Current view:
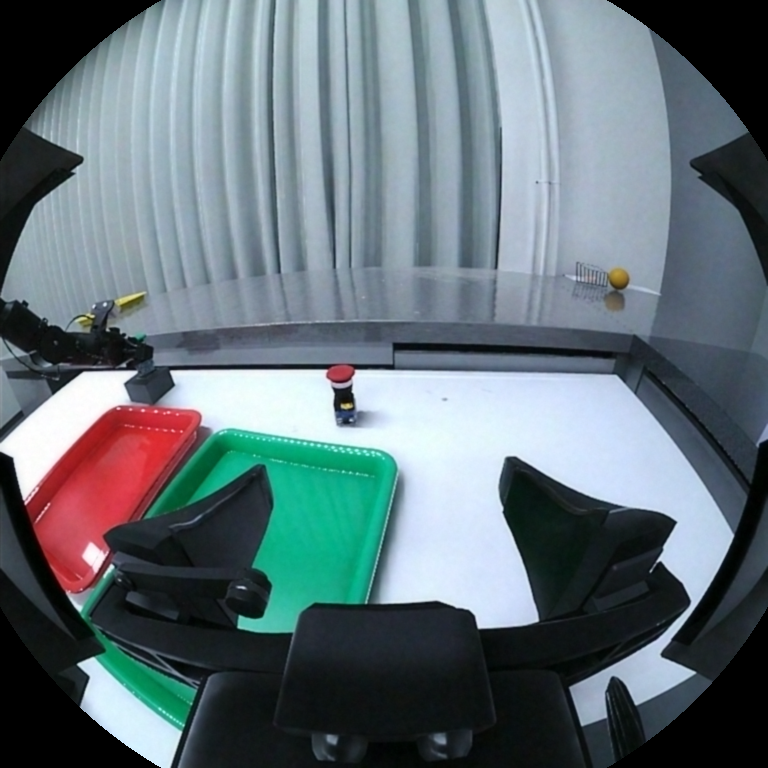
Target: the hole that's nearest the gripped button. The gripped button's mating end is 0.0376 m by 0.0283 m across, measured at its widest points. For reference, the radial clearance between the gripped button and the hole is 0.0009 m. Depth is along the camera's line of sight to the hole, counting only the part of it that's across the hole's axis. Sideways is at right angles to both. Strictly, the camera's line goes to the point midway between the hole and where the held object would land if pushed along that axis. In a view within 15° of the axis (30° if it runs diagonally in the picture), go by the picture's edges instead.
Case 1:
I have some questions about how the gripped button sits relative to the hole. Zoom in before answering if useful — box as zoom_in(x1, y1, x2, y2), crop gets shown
zoom_in(100, 290, 200, 390)
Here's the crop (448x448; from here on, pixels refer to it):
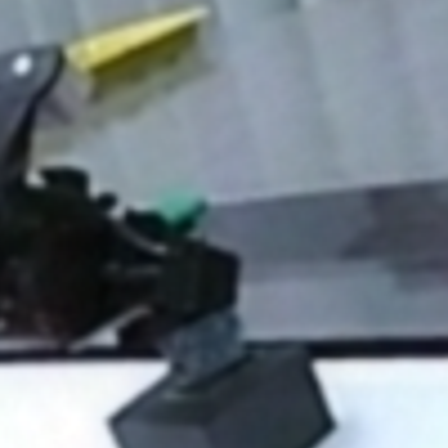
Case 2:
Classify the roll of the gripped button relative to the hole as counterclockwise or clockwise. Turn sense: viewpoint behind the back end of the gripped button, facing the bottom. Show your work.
Across its bottom, its midline runs from (180, 376) to (231, 350)
Matched to the hole, that would run from (183, 377) to (228, 349)
So it's rolled about 13° clockwise
Answer: Clockwise
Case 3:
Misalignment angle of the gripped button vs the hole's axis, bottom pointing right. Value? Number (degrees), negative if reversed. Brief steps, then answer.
Bottom at (206, 363)
50 mm back along its center line: (179, 259)
If it were straight, that would be at (169, 263)
The difference has a component of 10.6 px right
At about 2.11 px/mm, that's 10.6 / 2.11 = 5.0 mm
Its back end leans asin(5.0 / 50) = 6° that way, so its bottom points left
Answer: -6
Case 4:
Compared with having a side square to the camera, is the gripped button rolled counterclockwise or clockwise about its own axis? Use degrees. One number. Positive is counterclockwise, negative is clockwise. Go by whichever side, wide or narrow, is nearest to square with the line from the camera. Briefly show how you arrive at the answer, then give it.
Across its bottom, its midline runs from (180, 376) to (231, 350)
Square to the camera, that would run from (177, 373) to (235, 353)
So it's rolled about 21° counterclockwise
Answer: 21
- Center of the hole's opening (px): (214, 374)
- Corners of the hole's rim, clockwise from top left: (168, 395), (224, 352), (261, 353), (204, 397)
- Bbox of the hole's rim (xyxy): [168, 352, 261, 397]
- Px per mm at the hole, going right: 2.1
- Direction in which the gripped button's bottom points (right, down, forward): [-0.03, 0.89, 0.45]
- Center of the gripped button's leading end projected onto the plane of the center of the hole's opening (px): (209, 370)
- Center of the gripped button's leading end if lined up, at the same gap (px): (211, 366)
